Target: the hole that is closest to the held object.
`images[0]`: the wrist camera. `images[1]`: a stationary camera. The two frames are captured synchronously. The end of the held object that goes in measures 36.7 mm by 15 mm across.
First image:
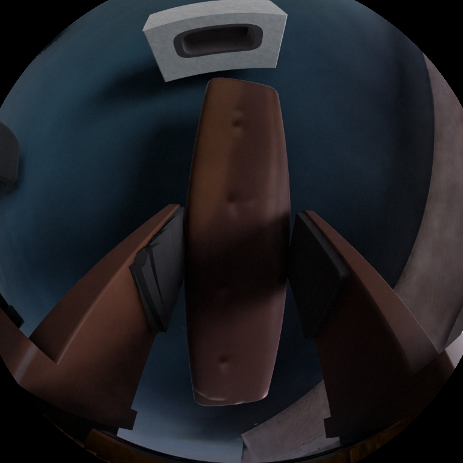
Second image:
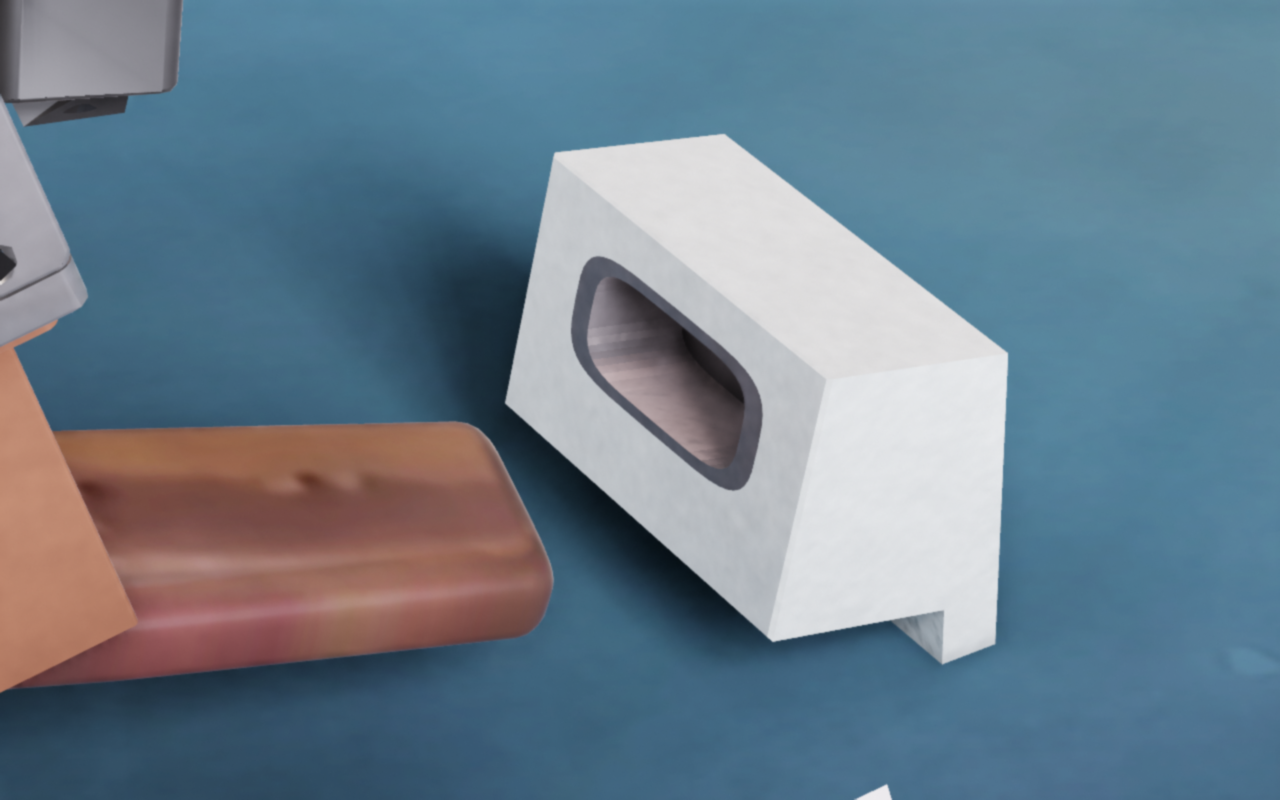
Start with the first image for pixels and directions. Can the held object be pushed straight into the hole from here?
No. Swing the held object's rear end 11° right, pivoting on its leading end. Roll it 11° counterclockwise, as seen from its rear end. Move the held object 4.0 mm left and 18.2 mm towards the camera. Then push it straight in.
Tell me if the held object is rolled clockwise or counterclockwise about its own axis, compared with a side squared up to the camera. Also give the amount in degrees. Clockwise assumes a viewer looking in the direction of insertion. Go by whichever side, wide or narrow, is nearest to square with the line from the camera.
clockwise, 13°
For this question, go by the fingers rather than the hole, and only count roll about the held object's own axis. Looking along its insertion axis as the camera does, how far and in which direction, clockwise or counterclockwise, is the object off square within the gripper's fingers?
It's 12° clockwise off square in the fingers.
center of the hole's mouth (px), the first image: (218, 39)
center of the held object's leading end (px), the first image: (242, 86)
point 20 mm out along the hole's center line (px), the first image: (224, 56)
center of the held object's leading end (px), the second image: (518, 527)
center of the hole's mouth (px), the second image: (664, 371)
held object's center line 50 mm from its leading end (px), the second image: (174, 547)
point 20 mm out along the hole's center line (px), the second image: (547, 388)
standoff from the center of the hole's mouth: 26.2 mm
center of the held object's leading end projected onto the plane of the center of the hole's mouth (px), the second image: (671, 502)
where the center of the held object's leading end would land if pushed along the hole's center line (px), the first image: (233, 61)
